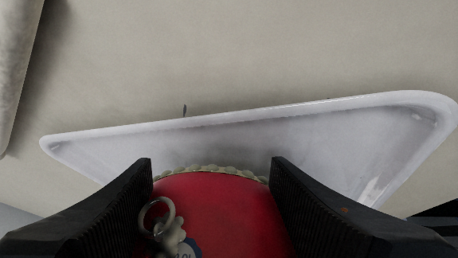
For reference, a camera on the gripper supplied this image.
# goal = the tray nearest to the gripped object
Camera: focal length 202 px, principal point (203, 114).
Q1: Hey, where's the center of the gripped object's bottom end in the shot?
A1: (216, 199)

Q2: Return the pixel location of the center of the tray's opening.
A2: (218, 188)

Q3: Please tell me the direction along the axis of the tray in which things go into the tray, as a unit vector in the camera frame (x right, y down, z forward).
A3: [0.12, -0.77, 0.63]

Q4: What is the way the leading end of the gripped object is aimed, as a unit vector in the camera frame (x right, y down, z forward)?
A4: [0.12, -0.66, 0.74]

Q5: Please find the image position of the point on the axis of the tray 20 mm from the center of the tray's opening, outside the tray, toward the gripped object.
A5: (216, 211)

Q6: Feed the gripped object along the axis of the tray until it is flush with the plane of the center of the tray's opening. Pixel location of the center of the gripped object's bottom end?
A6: (217, 187)

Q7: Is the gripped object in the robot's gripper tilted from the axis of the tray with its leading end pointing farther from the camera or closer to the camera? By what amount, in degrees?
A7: farther, 9.2 deg

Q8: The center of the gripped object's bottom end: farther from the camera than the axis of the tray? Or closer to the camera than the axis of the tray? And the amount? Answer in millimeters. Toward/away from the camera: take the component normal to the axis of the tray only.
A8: Can't tell exactly from this view: somewhere between 4.0 mm closer and 7.0 mm farther. A closer look or another angle would help.
